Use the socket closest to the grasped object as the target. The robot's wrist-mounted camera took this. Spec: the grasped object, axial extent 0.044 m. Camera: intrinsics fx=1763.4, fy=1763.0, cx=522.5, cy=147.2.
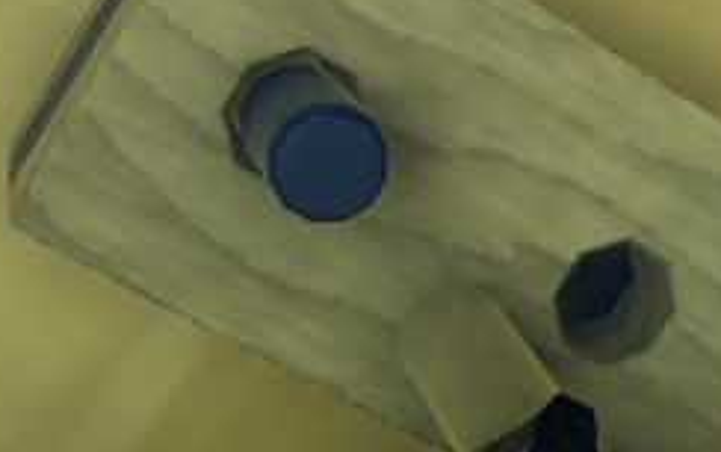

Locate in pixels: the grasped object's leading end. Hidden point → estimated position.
(449, 333)
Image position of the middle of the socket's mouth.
(616, 304)
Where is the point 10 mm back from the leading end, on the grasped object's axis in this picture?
(484, 387)
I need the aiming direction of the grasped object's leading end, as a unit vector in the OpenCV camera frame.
[-0.31, -0.31, 0.90]
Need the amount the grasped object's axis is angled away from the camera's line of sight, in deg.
29°
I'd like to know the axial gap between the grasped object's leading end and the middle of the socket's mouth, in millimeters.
3 mm
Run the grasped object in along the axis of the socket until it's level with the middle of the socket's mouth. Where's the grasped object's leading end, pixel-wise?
(441, 323)
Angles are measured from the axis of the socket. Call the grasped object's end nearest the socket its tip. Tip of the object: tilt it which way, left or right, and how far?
2° to the right
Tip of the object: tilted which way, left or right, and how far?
2° to the left
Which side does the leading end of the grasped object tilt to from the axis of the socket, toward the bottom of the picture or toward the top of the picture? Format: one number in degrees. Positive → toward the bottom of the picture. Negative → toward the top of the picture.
-7
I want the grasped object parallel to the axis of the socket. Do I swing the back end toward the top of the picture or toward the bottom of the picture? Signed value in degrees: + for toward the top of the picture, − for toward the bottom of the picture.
7
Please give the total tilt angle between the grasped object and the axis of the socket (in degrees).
7°
